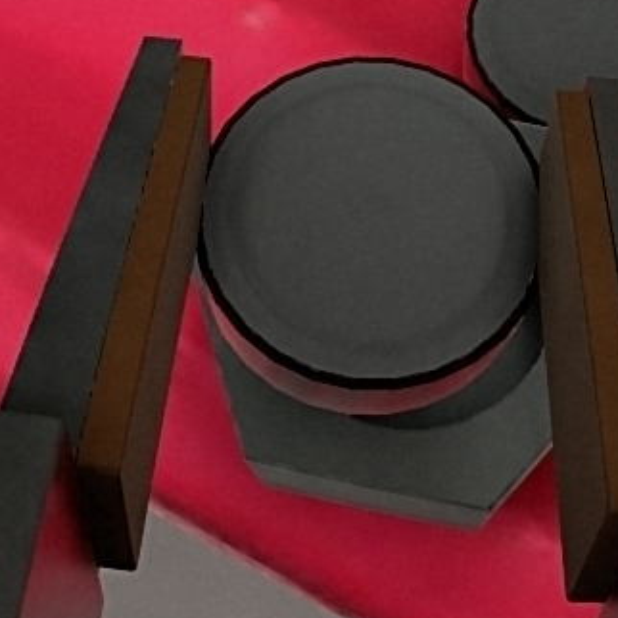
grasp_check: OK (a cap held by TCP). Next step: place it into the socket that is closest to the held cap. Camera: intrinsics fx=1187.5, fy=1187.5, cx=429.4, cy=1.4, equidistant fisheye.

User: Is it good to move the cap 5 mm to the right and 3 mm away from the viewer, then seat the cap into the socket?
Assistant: No. Swing the cap's tail end 4° to the left, pivoting on its bottom. Then make that move, and slide it straight in.
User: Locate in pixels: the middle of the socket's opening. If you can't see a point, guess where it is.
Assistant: (410, 287)
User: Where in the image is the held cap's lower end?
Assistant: (366, 259)
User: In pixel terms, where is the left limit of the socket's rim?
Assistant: (264, 289)
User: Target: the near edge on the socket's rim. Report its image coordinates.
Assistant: (415, 430)
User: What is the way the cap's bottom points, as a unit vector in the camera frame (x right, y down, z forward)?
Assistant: [-0.10, 0.52, 0.85]
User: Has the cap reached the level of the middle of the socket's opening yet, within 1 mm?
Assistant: no
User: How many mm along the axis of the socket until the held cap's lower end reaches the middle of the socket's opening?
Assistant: 19 mm
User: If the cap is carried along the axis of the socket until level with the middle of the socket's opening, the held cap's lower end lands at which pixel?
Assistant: (369, 308)
